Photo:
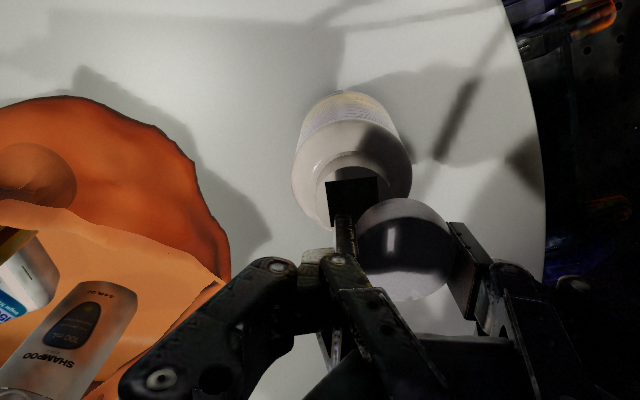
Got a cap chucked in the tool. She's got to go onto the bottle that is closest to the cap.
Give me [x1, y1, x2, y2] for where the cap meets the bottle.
[280, 110, 560, 390]
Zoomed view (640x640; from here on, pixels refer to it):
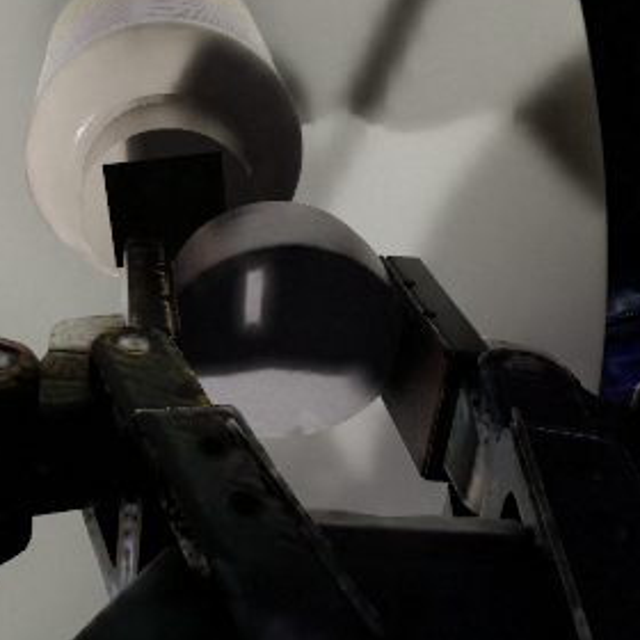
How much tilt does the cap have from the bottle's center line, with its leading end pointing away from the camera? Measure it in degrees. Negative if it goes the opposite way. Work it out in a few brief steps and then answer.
If it were straight, the cap would be seen about 32° from end-on
It's seen about 35° from end-on
Its back end leans 35 - 32 = 3° further from the camera, so its leading end points nearer to the camera
Answer: -3
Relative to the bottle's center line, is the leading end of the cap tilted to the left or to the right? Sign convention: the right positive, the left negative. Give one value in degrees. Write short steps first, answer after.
Leading end at [270, 290]
10 mm back along its center line: [277, 324]
If it were straight, that would be at [279, 320]
The difference has a component of 2.5 px to the left
At about 6.02 px/mm, that's 2.5 / 6.02 = 0.4 mm
Its back end leans asin(0.4 / 10) = 2° that way, so its leading end points to the right
Answer: 2
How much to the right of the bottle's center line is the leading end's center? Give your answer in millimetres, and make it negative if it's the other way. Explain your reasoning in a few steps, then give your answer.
Leading end at [270, 290], bottle at [167, 211]
Gap along the axis ≈ 7.3 mm
Pushed straight on, it lands at [265, 270]
Its miss has a component of 85.5 px to the right
Scale that way ≈ 5.53 px/mm
Offset = 85.5 / 5.53 = 15.5 mm
Answer: 15.5
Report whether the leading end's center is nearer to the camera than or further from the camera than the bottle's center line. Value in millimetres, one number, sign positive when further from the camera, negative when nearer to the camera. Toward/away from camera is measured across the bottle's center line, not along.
15.6
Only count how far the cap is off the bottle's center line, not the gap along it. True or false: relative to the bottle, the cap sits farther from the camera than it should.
True
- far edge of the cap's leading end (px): [284, 369]
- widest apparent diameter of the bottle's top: 179 px
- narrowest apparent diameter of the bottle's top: 159 px
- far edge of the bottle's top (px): [183, 287]
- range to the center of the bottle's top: 17.2 cm
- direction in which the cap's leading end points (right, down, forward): [0.06, -0.49, 0.87]
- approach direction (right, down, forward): [0.03, -0.43, 0.90]
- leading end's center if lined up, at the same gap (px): [168, 230]
